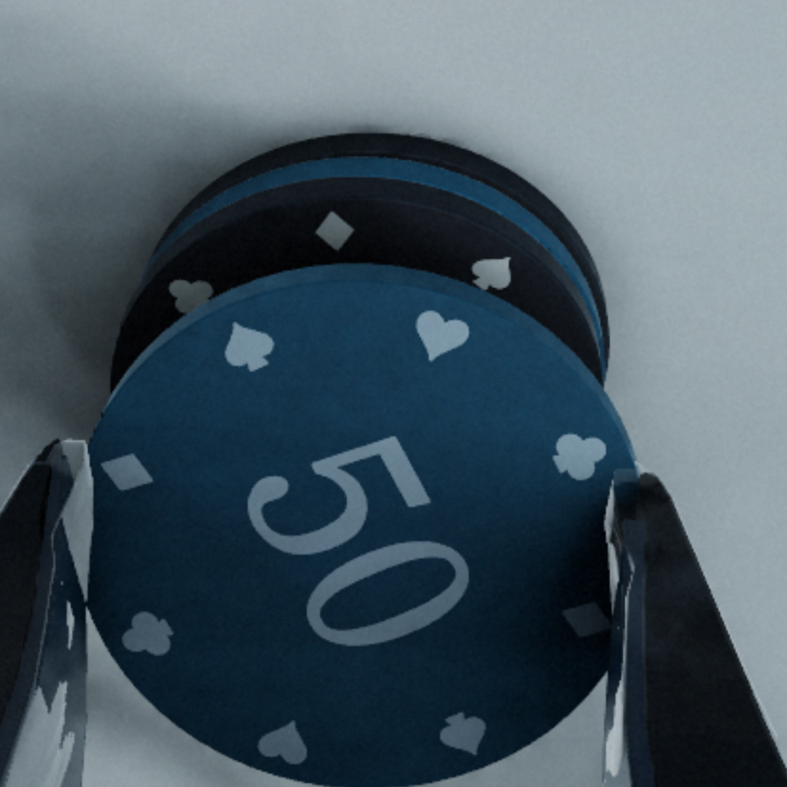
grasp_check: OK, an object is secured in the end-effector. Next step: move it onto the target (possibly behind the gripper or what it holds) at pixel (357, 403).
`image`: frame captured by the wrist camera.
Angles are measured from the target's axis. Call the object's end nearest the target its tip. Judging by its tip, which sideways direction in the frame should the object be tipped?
Left

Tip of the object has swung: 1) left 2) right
2

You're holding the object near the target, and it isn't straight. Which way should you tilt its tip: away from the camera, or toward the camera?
toward

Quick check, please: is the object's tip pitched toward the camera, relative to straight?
No

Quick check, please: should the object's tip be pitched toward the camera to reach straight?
Yes

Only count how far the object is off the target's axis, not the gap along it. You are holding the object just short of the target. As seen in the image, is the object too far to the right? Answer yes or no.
Yes

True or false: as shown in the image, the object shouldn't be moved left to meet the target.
False

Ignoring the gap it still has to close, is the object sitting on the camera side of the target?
Yes
